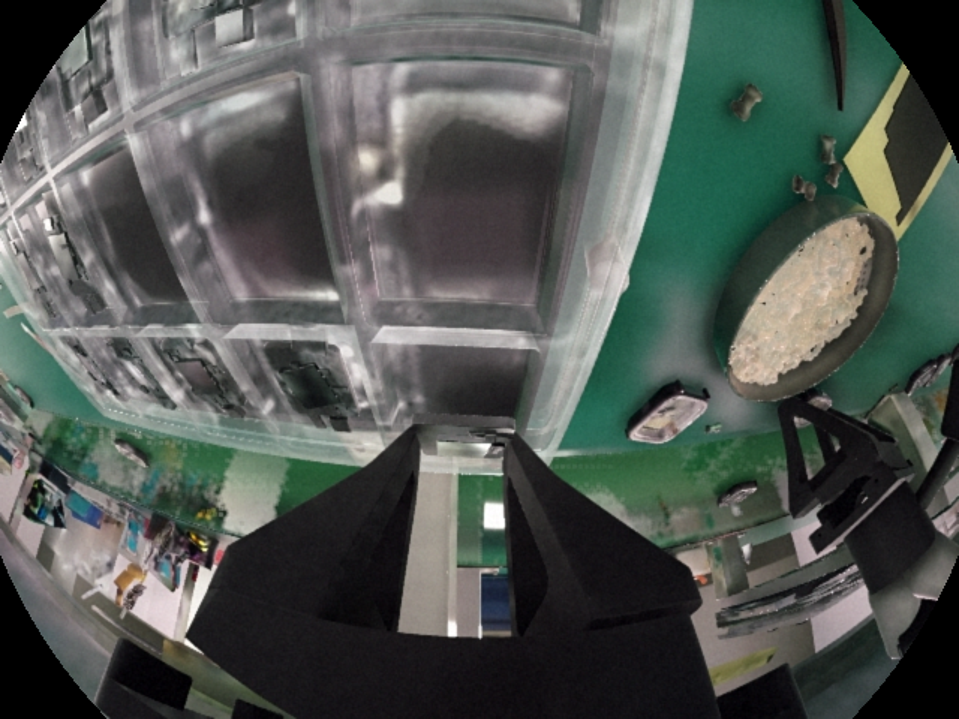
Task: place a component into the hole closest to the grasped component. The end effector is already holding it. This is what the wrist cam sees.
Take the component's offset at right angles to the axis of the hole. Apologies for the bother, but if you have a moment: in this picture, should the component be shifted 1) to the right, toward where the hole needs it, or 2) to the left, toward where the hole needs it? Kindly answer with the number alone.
2
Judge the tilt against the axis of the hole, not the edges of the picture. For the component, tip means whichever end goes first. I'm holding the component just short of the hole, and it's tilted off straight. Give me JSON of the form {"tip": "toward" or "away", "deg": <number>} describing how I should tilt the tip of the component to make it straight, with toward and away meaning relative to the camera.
{"tip": "away", "deg": 14}
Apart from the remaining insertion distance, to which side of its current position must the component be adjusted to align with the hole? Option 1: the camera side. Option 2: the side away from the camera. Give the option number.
1
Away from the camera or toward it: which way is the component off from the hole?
away
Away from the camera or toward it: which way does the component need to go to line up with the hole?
toward
